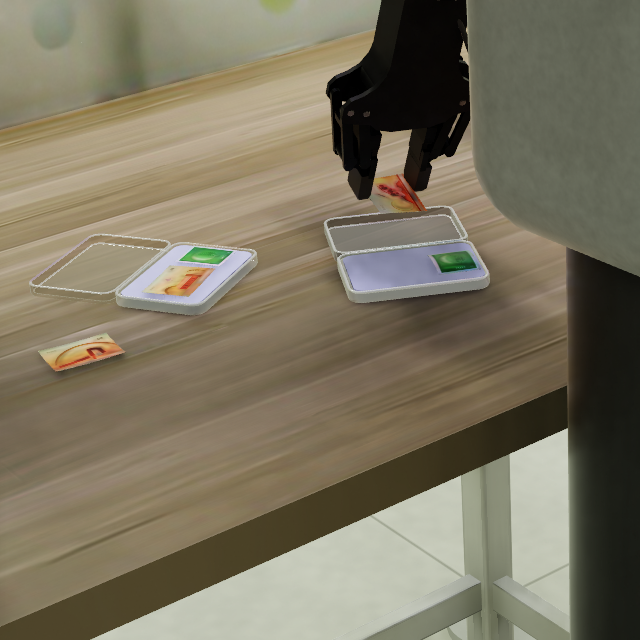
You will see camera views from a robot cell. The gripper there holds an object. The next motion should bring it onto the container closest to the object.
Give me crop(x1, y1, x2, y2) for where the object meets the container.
crop(210, 20, 580, 390)
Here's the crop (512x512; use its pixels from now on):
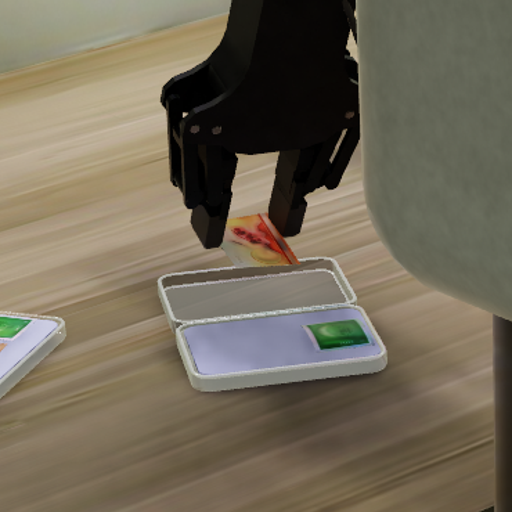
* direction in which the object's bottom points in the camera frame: [-0.09, 0.81, 0.58]
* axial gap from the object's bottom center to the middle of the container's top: 28 mm
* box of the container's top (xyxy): [154, 255, 391, 381]

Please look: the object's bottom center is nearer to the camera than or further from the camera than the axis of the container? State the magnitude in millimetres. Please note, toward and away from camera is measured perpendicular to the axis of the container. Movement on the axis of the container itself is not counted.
13 mm further

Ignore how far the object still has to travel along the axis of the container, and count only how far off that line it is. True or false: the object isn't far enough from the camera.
False

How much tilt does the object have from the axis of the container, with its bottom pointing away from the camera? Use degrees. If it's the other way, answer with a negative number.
10.5

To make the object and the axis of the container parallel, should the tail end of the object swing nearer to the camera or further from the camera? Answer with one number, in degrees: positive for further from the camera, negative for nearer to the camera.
10.5

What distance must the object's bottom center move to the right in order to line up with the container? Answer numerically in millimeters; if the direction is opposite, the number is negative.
5

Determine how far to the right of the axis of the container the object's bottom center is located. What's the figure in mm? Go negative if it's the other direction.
-5
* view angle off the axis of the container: 67.0°
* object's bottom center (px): (251, 243)
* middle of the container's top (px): (267, 314)
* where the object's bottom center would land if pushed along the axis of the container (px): (254, 303)
